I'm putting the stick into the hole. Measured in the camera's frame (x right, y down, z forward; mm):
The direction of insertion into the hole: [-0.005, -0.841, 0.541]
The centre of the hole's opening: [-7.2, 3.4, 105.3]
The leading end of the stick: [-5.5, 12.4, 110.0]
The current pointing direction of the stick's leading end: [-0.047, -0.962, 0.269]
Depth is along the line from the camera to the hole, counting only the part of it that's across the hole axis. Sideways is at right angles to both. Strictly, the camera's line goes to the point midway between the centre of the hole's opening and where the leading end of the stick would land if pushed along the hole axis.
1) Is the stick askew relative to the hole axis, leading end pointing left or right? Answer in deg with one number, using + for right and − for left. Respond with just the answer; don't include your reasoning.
-4
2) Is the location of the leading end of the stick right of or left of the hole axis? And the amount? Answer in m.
0.002 m right
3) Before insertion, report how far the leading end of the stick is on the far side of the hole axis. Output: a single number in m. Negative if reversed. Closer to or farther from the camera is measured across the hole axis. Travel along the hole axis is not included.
0.009
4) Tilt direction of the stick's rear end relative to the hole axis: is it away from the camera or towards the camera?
Away
